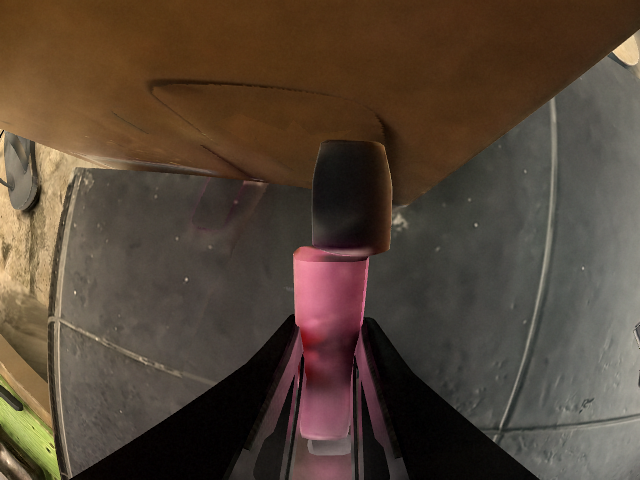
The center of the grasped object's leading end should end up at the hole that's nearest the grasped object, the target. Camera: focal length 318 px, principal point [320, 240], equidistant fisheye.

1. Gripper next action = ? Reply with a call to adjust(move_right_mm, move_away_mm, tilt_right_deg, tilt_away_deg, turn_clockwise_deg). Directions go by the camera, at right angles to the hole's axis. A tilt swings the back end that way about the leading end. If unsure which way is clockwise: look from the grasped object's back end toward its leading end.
adjust(2.2, 2.2, -4, -1, 0)

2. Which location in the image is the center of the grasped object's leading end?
[324, 430]

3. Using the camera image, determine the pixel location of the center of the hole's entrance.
[330, 444]

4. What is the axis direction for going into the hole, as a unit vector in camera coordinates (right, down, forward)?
[0.06, 0.90, 0.42]

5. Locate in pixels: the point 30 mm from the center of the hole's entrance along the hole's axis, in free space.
[328, 410]

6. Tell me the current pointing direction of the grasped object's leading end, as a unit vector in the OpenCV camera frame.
[-0.01, 0.91, 0.41]

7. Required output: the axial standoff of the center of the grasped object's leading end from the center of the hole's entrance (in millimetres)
17.7

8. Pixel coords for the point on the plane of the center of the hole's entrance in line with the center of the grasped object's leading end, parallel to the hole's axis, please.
[326, 448]

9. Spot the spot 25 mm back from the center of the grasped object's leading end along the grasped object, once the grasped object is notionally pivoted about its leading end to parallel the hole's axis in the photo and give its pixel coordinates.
[321, 397]
